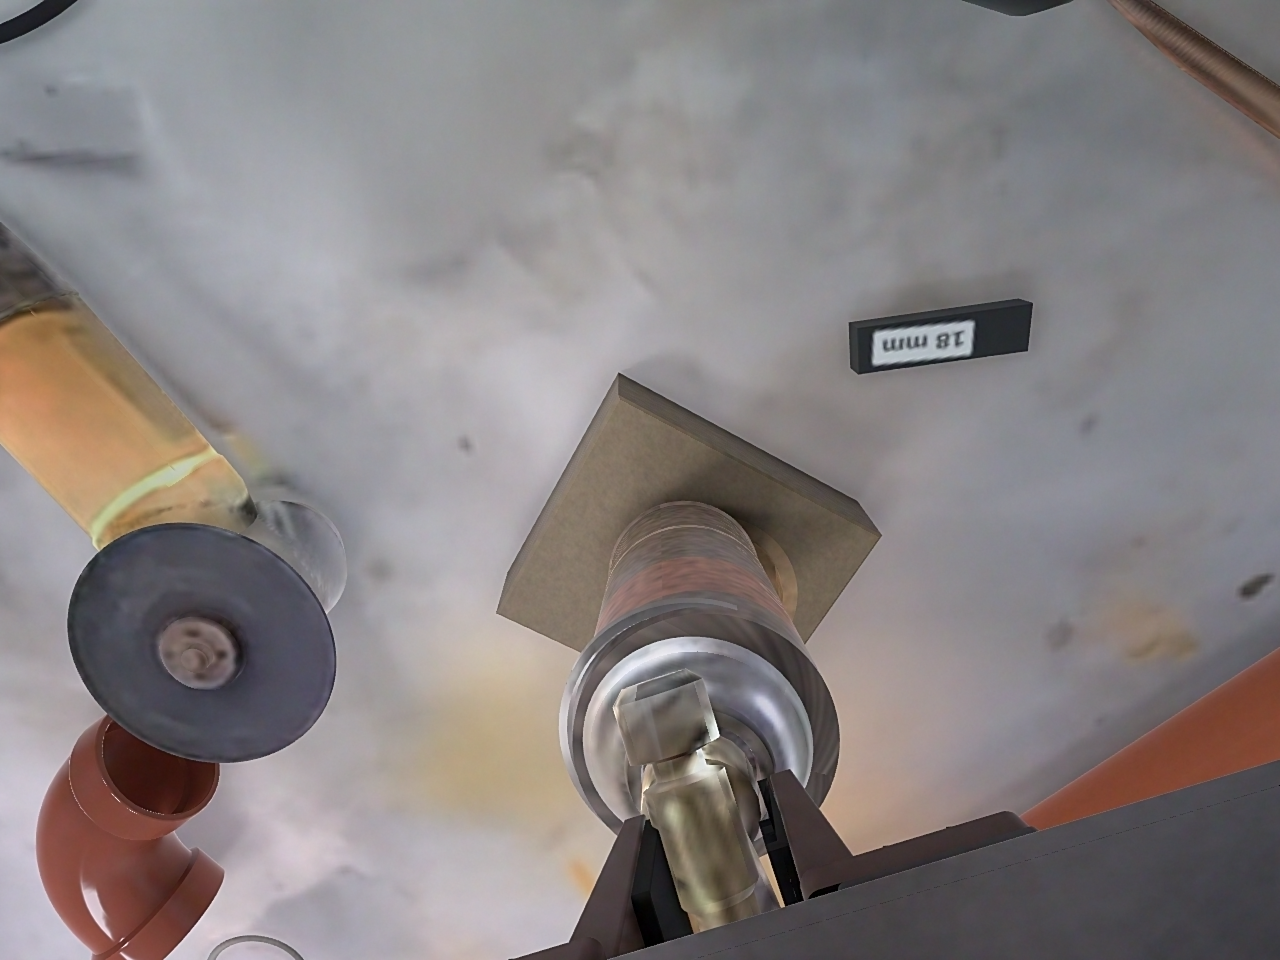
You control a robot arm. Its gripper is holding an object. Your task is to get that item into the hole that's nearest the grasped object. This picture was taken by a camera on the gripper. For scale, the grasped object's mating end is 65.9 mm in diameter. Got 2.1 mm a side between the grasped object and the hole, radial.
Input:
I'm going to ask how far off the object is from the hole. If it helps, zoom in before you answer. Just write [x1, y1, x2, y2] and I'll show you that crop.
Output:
[450, 170, 1240, 960]
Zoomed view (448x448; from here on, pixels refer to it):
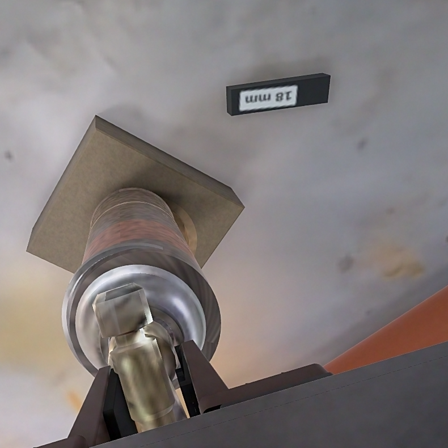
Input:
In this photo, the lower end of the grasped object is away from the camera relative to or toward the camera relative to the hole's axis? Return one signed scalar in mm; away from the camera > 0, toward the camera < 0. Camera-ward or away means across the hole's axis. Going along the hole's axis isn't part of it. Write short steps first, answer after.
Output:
Leading end at (132,229), hole at (145,243)
Gap along the axis ≈ 6.9 mm
Pushed straight in, it lands at (131,225)
Its miss has a component of 20.2 px toward the camera
Scale that way ≈ 1.12 px/mm
Offset = 20.2 / 1.12 = 18.0 mm
So: -18.0
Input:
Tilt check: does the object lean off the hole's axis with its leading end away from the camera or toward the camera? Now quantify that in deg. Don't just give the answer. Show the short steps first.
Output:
Leading end at (132,229)
50 mm back along its center line: (135,247)
If it were straight, that would be at (137,262)
The difference has a component of 14.7 px toward the camera
At about 1.31 px/mm, that's 14.7 / 1.31 = 11.2 mm
Its tail end leans asin(11.2 / 50) = 13° that way, so its leading end points away from the camera
So: away, 13°
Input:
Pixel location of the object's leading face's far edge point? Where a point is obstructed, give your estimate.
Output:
(139,270)
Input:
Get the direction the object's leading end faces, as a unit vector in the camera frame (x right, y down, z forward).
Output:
[0.02, -0.13, 0.99]
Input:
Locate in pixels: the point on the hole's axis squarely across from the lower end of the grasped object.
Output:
(145,247)
